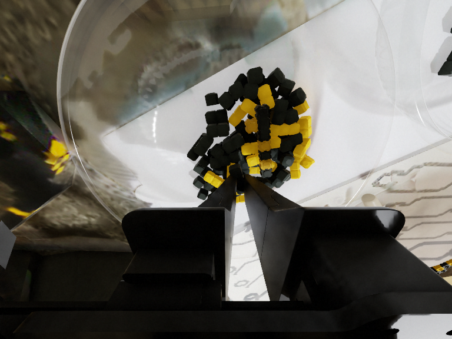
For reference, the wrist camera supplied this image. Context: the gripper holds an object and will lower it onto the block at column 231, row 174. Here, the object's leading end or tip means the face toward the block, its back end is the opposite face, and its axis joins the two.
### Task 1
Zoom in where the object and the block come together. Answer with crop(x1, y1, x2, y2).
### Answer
crop(180, 140, 280, 240)
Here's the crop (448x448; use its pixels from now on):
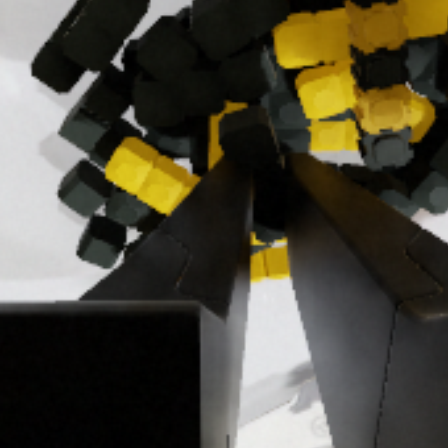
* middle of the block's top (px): [230, 153]
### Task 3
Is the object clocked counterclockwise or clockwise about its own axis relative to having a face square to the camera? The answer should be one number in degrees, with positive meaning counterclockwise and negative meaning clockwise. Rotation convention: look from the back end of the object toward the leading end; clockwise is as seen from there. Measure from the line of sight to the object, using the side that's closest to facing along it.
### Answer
10
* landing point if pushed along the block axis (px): [257, 151]
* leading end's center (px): [259, 165]
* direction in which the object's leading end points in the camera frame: [0.00, -0.49, 0.87]
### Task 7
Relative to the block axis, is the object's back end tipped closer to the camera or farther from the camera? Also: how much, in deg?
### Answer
farther, 1°
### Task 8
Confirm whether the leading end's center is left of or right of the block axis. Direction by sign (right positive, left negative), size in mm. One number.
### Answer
5
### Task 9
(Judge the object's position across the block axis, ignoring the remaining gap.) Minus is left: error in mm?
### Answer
5 mm
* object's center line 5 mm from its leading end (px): [262, 181]
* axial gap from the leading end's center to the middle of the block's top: 5 mm
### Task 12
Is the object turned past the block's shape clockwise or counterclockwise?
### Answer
counterclockwise
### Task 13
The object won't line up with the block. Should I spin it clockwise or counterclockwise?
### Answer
Spin it 20° clockwise.
